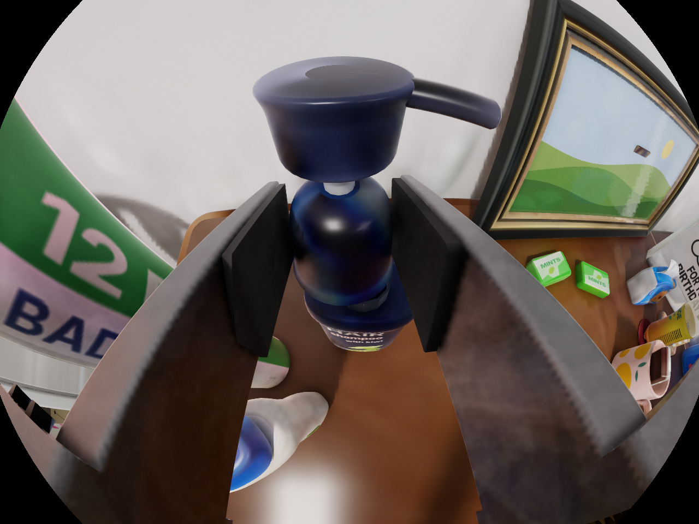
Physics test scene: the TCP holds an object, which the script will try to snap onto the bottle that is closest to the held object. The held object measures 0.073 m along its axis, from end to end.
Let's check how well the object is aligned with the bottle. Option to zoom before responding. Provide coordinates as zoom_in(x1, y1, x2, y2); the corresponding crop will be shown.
zoom_in(160, 0, 570, 410)
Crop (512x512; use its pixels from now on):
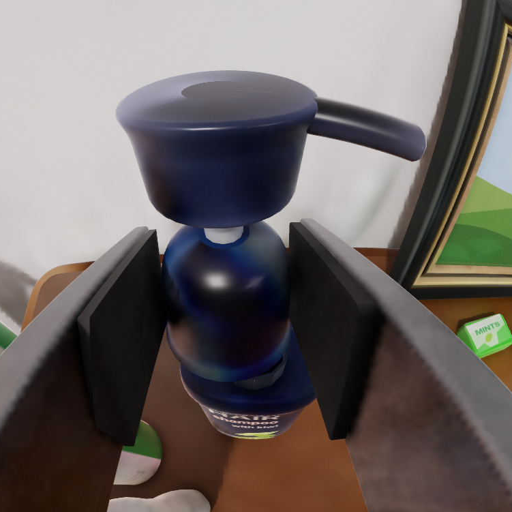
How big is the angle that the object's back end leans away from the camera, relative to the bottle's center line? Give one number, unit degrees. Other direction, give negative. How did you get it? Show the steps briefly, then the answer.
If it were straight, the object would be seen about 27° from end-on
It's seen about 32° from end-on
Its back end leans 32 - 27 = 5° further from the camera, so its bottom points nearer to the camera
Answer: 5
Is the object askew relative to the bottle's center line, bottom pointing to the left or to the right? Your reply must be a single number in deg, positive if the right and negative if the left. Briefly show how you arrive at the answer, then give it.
Bottom at (228, 322)
50 mm back along its center line: (221, 193)
If it were straight, that would be at (214, 207)
The difference has a component of 6.7 px to the right
At about 4.94 px/mm, that's 6.7 / 4.94 = 1.4 mm
Its back end leans asin(1.4 / 50) = 2° that way, so its bottom points to the left
Answer: -2
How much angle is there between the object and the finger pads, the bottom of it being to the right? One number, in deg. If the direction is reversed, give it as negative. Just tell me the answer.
0
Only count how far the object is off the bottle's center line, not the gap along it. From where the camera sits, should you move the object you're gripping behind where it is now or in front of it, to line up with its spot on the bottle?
Behind
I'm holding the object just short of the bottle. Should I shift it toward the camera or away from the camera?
I should shift it away from the camera.
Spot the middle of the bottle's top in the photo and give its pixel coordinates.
(254, 345)
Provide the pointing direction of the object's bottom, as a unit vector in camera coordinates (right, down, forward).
[0.01, 0.52, 0.85]
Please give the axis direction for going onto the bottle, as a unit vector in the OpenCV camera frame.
[0.03, 0.44, 0.90]
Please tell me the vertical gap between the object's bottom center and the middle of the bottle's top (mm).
38.4 mm
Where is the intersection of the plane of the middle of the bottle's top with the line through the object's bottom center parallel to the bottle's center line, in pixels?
(233, 362)
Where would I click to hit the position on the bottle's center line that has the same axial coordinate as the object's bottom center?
(255, 301)
